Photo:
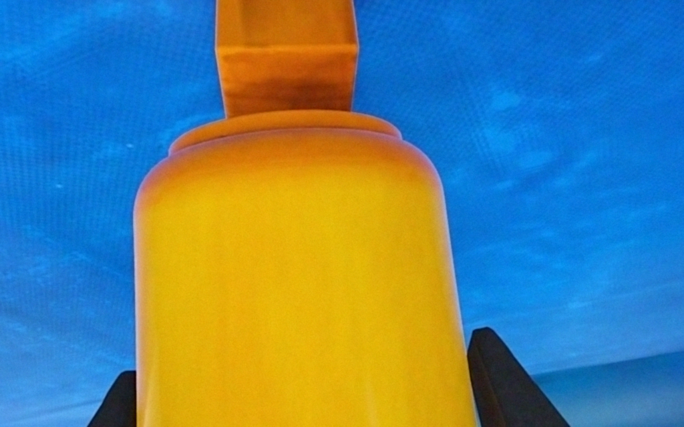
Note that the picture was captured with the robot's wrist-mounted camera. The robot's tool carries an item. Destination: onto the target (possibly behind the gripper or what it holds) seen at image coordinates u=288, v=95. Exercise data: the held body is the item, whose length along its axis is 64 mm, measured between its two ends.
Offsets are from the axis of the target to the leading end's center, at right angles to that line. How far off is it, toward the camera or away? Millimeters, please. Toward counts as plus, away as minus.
+7.8 mm
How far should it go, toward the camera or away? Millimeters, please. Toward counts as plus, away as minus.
-7.8 mm
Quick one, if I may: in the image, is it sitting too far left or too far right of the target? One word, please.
left
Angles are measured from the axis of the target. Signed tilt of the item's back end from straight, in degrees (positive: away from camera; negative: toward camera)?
+20°
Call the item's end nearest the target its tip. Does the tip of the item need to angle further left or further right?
Further right
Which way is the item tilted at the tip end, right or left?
Left
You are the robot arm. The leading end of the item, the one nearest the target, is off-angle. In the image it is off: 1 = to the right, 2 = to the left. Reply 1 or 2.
2
